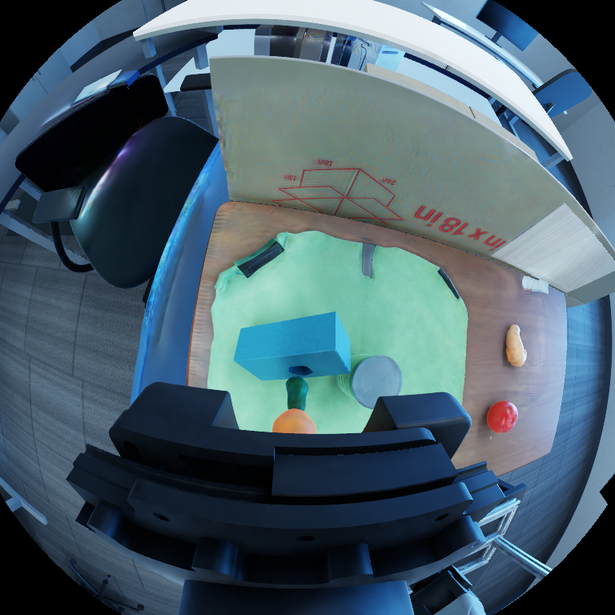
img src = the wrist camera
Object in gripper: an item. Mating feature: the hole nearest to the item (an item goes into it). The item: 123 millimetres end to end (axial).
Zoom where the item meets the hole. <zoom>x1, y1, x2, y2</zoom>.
<zoom>240, 360, 360, 480</zoom>
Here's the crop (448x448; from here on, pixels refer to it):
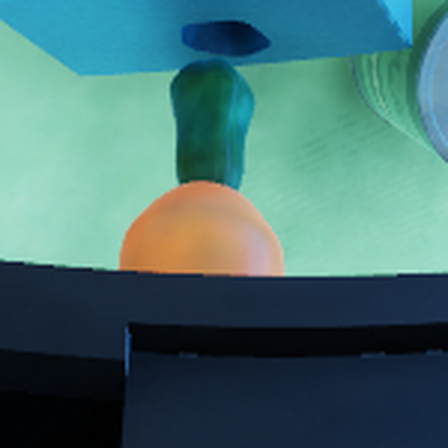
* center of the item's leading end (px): (212, 70)
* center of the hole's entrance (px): (225, 38)
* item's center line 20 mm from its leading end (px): (208, 150)
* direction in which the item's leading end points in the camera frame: [0.01, -0.57, 0.82]
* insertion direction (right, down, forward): [0.06, -0.80, 0.60]
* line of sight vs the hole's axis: 68 degrees
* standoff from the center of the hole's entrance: 0.47 cm
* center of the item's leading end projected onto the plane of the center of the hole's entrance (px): (214, 49)
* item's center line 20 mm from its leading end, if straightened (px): (204, 162)
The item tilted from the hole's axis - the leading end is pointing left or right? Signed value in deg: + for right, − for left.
-2
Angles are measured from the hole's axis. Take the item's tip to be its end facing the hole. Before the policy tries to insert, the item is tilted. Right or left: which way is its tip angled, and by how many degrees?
Left, 2 degrees
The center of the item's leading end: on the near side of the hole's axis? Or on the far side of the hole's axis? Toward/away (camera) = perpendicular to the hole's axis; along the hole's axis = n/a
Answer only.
far side
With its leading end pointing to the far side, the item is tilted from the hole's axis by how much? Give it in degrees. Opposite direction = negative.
+18
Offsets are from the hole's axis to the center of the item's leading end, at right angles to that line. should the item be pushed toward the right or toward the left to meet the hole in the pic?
toward the right
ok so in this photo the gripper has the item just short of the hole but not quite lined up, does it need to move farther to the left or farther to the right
farther to the right
